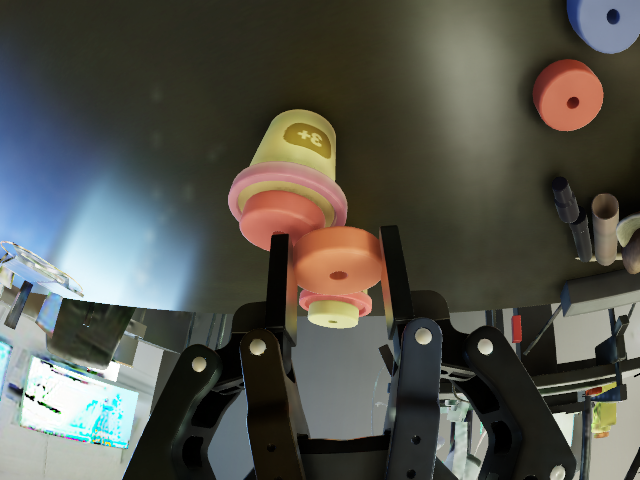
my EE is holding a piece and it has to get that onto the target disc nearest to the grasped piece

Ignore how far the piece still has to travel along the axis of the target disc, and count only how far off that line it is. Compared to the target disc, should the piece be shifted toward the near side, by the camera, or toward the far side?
Toward the far side, 5.0 mm.
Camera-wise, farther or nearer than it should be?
Nearer
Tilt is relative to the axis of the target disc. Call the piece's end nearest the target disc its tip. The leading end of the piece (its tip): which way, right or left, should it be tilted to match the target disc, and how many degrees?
Right, 7°
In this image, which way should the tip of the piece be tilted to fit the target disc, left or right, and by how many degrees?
Right, 7 degrees
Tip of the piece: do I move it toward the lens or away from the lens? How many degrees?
Toward the lens, 6°
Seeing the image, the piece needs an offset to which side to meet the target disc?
The left
